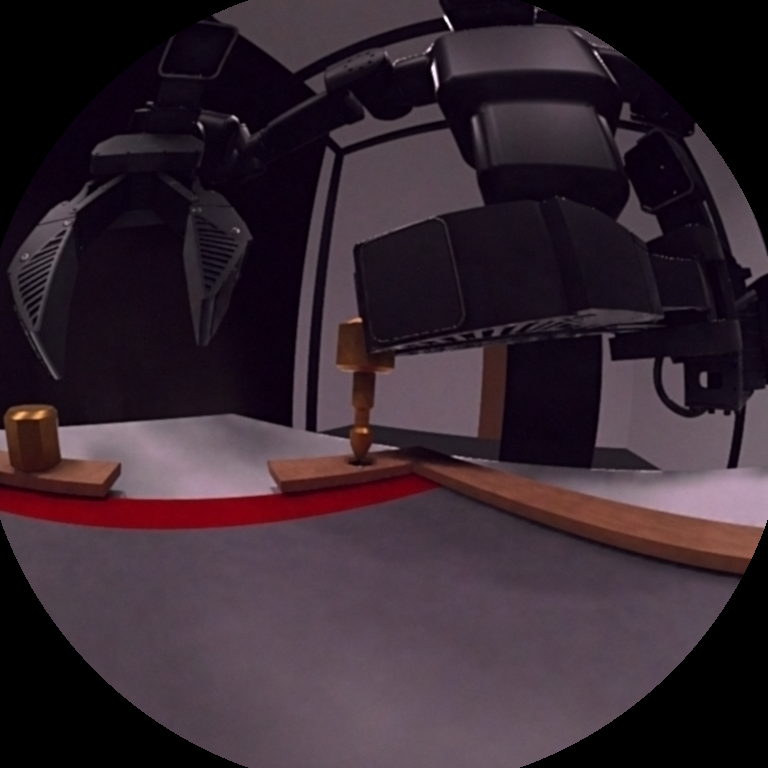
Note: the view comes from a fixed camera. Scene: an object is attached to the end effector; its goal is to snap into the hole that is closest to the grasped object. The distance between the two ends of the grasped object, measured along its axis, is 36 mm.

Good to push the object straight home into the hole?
Yes. It's lined up and straight, so slide it straight in.

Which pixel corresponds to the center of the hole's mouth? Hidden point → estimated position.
(360, 461)

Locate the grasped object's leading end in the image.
(360, 458)

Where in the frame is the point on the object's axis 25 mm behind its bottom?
(365, 366)

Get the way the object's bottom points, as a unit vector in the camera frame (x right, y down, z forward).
[-0.06, 1.00, 0.00]

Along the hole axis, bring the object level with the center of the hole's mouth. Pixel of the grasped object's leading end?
(359, 461)
